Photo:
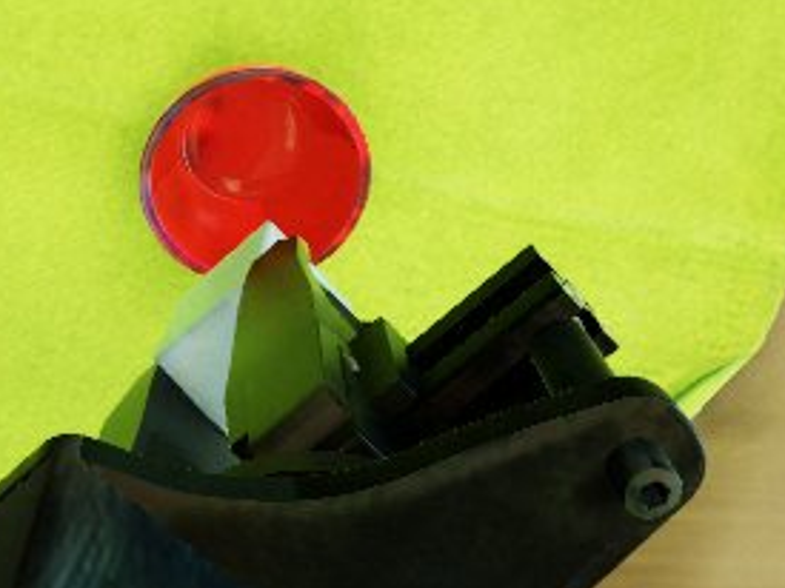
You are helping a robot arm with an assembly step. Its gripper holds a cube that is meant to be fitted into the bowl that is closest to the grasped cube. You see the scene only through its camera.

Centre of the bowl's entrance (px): (257, 181)
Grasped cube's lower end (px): (264, 302)
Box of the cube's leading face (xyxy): [176, 217, 354, 384]
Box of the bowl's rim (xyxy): [151, 81, 360, 275]
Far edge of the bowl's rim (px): (278, 272)
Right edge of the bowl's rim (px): (359, 156)
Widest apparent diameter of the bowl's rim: 211 px
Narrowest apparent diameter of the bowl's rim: 192 px
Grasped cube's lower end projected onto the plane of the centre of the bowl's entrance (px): (256, 260)
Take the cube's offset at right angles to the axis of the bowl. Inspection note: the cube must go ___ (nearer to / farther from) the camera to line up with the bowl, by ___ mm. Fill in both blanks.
Nearer to, 17 mm
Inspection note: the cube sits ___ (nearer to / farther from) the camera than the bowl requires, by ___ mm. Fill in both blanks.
Farther from, 17 mm
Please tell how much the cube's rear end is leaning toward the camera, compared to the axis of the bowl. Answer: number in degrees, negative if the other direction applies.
9
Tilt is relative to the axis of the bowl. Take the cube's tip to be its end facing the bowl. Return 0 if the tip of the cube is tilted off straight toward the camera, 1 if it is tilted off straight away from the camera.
1
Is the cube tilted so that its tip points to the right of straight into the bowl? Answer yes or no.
yes
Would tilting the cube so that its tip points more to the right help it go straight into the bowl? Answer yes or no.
no
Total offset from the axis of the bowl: 18 mm
